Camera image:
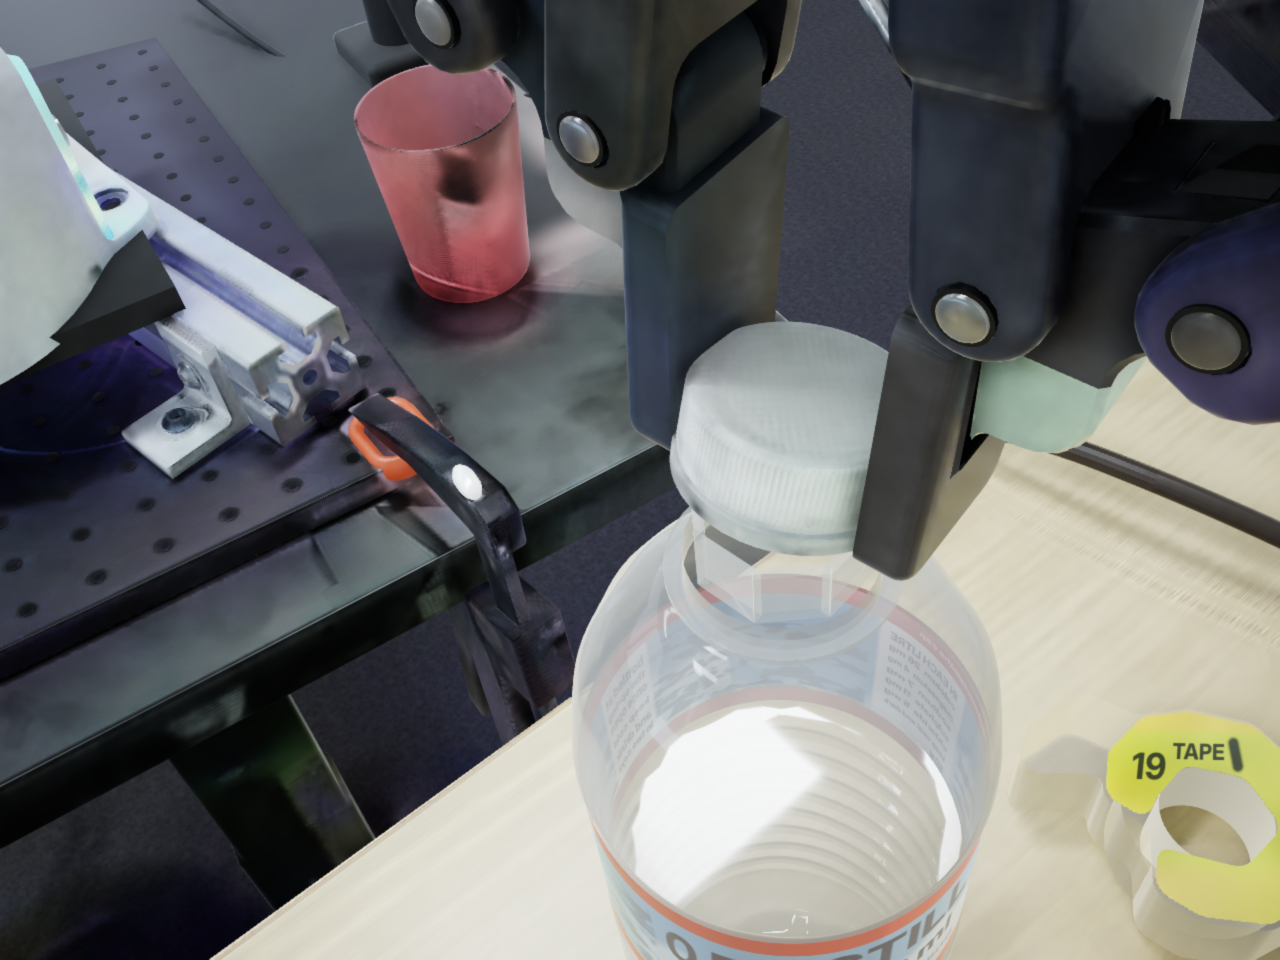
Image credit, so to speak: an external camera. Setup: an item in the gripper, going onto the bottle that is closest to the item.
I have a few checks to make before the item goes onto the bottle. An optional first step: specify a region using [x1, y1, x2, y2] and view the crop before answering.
[580, 290, 930, 640]
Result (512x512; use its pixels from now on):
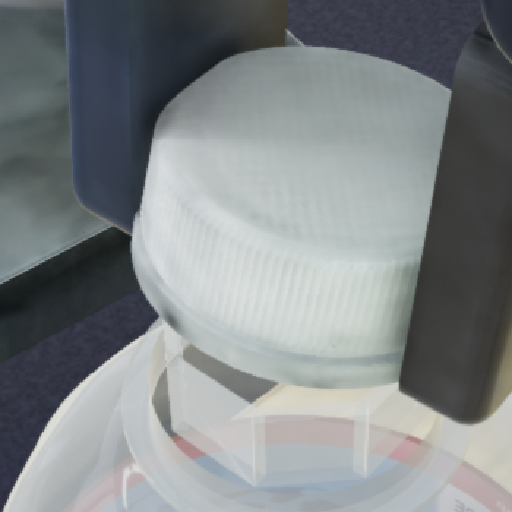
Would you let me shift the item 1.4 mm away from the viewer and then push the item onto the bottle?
Not yet. That move goes the wrong way. Swing the item's rear end 9° to the left and 7° toward the viewer, pivoting on its lower end. Move the item 1.4 mm toward the viewer. Then push it straight on.
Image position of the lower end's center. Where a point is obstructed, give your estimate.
x=308, y=263
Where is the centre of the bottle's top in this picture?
x=295, y=313
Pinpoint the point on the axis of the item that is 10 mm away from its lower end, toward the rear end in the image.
x=329, y=167
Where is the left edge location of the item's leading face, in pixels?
x=131, y=242
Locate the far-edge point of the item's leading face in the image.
x=305, y=154
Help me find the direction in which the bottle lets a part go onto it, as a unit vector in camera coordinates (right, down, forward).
[0.09, 0.67, 0.74]
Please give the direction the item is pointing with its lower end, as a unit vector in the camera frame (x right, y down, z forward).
[-0.08, 0.74, 0.67]
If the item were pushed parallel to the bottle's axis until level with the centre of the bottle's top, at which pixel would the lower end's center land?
x=308, y=301
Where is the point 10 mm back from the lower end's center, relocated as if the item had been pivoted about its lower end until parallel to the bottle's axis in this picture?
x=308, y=175
